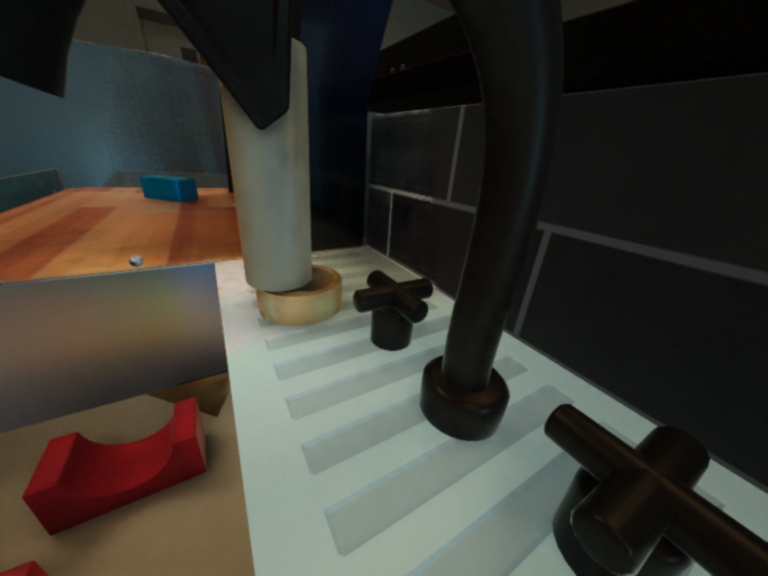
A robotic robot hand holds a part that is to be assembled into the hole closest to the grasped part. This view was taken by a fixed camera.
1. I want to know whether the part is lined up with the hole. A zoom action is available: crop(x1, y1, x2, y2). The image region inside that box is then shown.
crop(150, 70, 450, 370)
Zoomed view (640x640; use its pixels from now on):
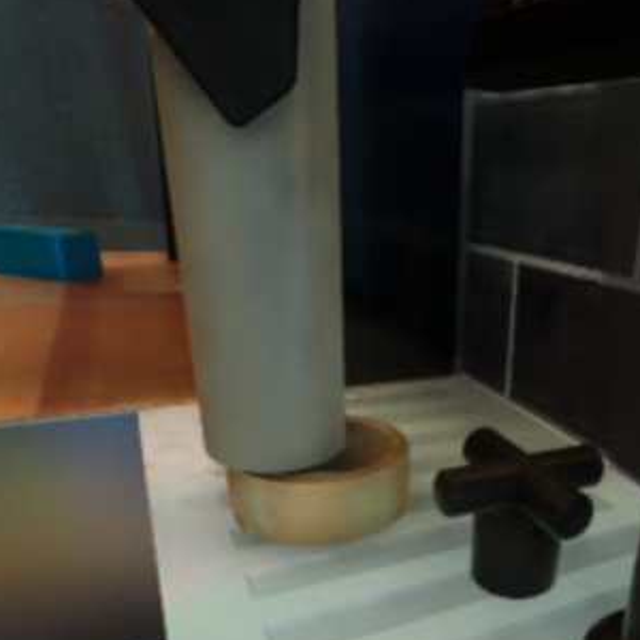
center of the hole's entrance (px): [320, 444]
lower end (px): [277, 444]
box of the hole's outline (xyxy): [245, 419, 391, 475]
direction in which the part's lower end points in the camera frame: [-0.09, 0.89, 0.44]
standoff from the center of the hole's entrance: 1.4 mm
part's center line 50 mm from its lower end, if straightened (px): [254, 198]
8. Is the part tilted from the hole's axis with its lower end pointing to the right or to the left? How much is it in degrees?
left, 1°
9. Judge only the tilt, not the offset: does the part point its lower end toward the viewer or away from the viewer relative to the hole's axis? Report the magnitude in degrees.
away, 1°
